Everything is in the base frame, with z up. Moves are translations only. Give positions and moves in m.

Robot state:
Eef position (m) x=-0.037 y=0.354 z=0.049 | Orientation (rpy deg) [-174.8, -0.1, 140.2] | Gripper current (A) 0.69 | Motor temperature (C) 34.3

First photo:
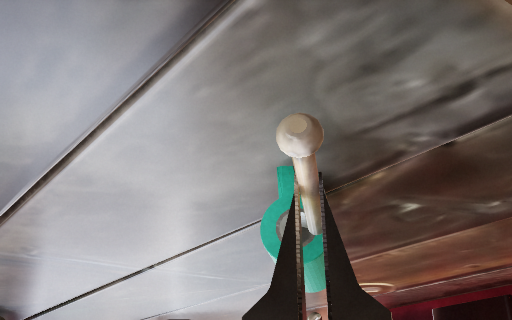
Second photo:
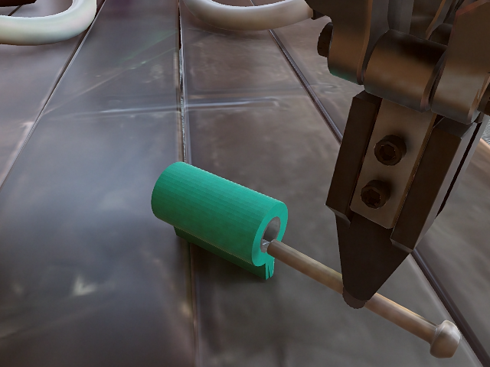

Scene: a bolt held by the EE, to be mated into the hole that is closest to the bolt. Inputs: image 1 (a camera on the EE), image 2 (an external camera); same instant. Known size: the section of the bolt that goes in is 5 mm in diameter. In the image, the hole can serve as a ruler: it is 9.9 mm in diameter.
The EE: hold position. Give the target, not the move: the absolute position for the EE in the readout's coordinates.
x=-0.037 y=0.354 z=0.049
